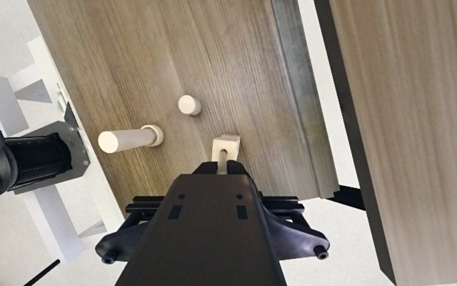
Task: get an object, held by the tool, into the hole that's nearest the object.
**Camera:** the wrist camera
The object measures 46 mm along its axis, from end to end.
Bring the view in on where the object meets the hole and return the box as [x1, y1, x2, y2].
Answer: [170, 100, 270, 200]
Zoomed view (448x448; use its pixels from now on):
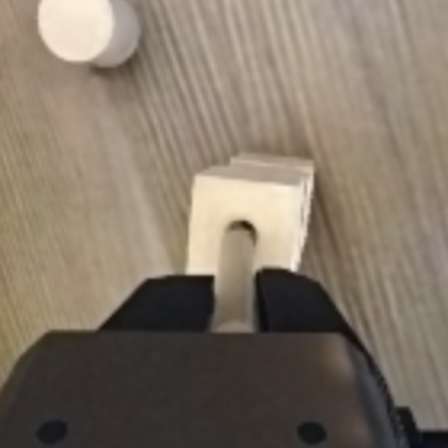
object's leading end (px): [235, 244]
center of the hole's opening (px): [240, 236]
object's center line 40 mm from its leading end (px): [234, 324]
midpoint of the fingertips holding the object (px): [234, 319]
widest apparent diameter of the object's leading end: 34 px
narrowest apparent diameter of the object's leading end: 31 px
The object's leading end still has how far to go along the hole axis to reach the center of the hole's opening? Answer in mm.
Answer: Hard to tell from this far: probably 2 to 19 mm. A closer look would settle it.
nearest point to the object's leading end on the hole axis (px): [233, 246]
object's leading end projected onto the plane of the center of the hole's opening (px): [242, 235]
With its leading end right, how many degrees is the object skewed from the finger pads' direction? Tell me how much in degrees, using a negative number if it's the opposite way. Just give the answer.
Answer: 0
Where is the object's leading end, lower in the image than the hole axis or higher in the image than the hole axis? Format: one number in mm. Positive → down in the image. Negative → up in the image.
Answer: -0.5
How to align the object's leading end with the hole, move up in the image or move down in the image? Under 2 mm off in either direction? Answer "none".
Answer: none
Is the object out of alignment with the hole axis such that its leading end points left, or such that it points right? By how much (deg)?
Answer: left, 9 deg
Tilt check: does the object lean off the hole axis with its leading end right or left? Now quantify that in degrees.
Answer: left, 9 deg
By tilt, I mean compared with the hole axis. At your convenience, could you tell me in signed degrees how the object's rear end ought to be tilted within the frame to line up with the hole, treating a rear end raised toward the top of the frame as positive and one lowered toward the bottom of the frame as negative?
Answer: +8°
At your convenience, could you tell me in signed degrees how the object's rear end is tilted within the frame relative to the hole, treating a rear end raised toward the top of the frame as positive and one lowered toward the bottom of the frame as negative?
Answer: -8°
